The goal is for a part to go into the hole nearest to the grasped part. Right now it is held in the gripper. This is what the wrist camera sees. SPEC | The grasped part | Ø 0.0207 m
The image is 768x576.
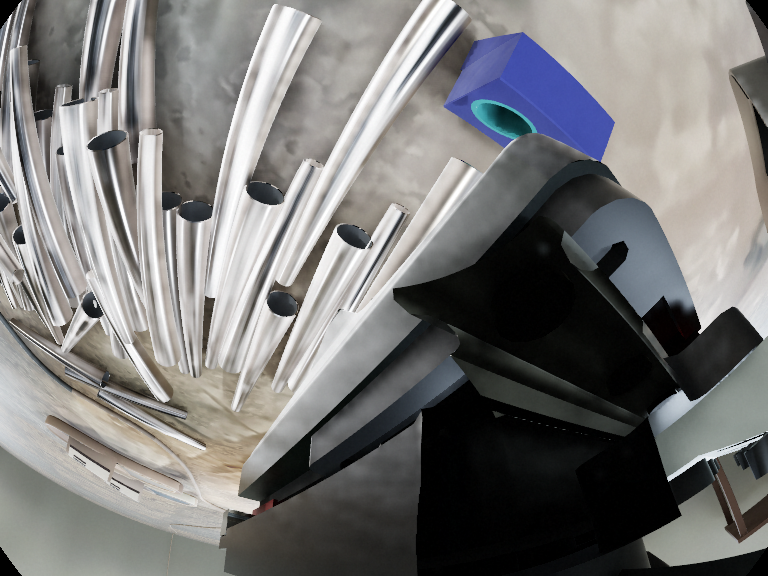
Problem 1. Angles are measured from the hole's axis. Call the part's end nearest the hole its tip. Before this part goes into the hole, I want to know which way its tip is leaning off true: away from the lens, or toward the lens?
Toward the lens
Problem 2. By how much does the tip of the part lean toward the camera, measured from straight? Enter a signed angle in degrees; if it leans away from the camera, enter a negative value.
6°
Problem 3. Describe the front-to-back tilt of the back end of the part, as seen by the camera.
Leaning away from the camera
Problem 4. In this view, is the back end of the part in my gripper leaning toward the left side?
Yes
